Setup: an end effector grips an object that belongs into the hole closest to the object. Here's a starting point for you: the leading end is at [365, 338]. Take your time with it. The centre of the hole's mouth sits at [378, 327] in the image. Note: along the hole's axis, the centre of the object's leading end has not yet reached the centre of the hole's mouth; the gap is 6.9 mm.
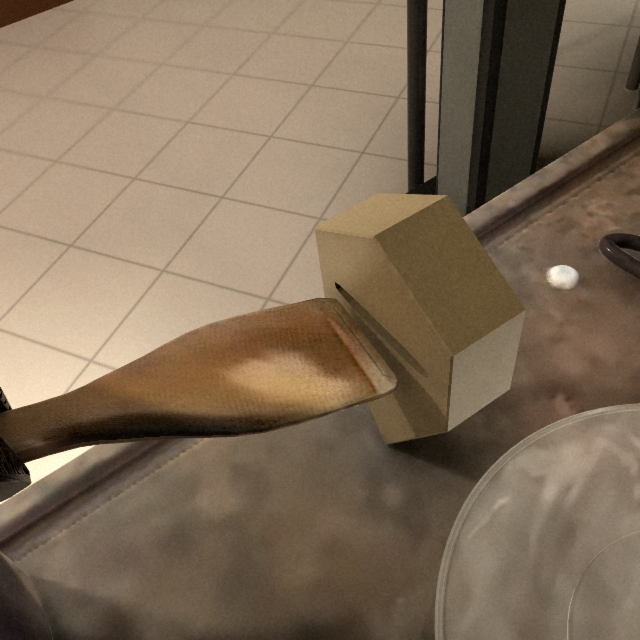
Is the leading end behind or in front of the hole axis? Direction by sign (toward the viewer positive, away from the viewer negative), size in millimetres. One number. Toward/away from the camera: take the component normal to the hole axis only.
-1
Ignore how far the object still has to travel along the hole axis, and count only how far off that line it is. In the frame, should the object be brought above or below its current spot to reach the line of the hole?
Above
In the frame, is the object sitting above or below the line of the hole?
Below
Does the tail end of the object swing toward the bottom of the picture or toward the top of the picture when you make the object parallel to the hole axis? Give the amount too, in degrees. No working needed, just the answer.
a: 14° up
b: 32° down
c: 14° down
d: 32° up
c
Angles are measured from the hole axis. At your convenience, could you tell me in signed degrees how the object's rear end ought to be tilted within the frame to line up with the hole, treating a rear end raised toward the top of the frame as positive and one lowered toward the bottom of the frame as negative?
-14°
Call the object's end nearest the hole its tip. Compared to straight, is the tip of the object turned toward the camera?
No
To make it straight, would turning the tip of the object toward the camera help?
Yes
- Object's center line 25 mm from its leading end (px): [313, 353]
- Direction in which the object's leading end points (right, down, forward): [0.88, -0.23, 0.42]
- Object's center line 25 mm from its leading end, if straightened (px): [316, 368]
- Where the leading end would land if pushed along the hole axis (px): [379, 330]
